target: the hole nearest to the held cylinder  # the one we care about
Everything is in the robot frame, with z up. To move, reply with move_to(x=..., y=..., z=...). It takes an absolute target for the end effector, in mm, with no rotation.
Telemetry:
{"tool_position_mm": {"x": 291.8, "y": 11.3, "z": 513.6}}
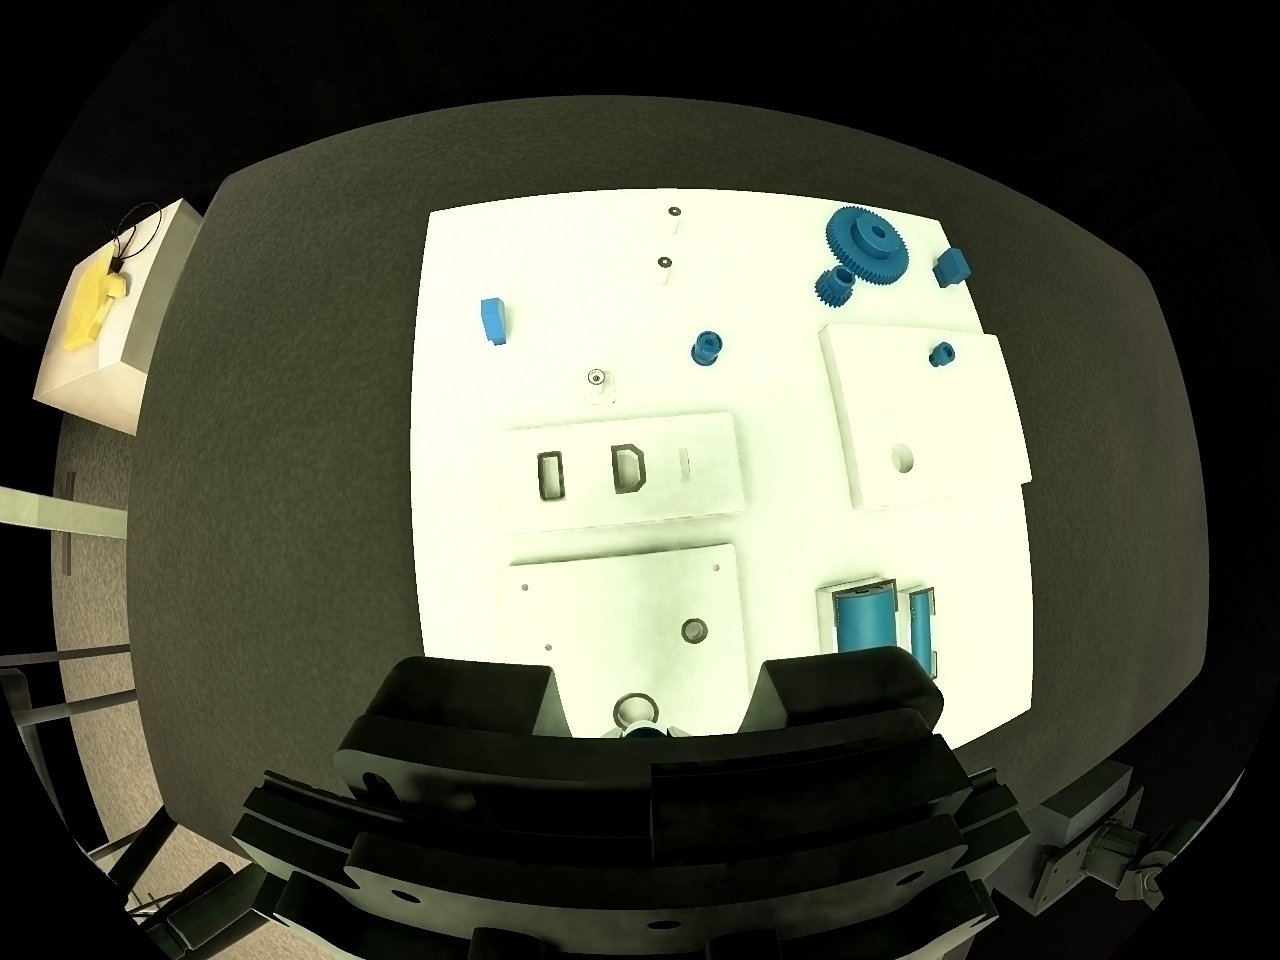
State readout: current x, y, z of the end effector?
{"x": 291.8, "y": 11.3, "z": 513.6}
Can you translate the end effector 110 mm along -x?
move_to(x=181.8, y=11.3, z=513.6)
